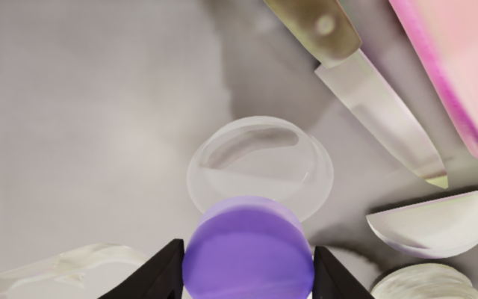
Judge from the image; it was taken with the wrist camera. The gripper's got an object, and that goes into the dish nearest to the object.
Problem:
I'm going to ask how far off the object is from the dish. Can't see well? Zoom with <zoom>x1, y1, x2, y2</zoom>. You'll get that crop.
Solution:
<zoom>130, 29, 400, 299</zoom>
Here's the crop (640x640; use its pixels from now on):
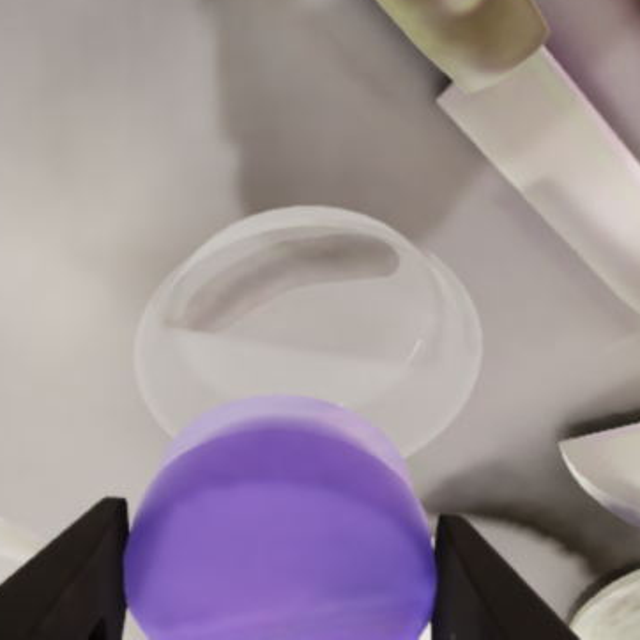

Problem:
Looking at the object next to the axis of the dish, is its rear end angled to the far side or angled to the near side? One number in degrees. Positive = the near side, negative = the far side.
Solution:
+8.2

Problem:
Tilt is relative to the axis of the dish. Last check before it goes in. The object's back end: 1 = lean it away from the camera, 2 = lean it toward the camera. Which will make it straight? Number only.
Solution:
1

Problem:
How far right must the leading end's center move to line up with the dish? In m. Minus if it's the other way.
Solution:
+0.0052

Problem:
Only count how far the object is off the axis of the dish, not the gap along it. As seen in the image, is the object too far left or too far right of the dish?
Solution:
Too far left

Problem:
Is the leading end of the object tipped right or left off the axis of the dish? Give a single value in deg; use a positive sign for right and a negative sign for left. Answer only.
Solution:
+3.4

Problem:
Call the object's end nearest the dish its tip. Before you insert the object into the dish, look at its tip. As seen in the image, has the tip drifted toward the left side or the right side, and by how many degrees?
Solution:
The right side, 3.4 degrees
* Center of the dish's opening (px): (307, 364)
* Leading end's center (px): (282, 499)
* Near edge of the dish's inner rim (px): (301, 225)
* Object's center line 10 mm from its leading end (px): (279, 549)
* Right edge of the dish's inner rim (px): (472, 355)
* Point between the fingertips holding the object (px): (280, 542)
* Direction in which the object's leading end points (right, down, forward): [0.06, -0.47, 0.88]
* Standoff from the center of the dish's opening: 0.0297 m
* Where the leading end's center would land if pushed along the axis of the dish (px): (277, 364)
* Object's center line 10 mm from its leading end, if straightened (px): (284, 556)
